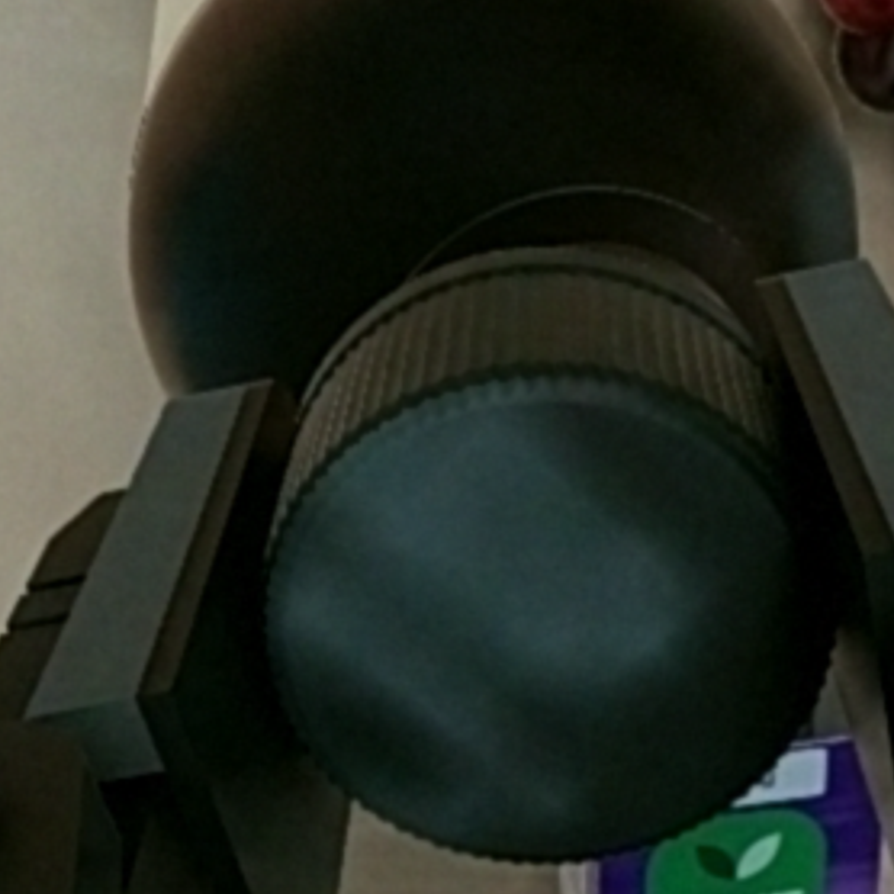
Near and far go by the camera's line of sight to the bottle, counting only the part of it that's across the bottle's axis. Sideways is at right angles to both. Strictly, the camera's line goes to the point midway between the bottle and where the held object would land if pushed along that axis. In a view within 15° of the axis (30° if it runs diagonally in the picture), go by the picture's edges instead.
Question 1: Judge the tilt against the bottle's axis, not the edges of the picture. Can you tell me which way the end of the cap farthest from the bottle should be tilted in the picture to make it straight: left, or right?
Right
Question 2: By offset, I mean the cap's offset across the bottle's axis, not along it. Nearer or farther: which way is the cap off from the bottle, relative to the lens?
Nearer
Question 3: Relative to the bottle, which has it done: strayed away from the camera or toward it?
toward
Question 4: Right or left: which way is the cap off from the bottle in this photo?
It's off to the left.
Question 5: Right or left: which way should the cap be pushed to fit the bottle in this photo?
It should be pushed to the right.
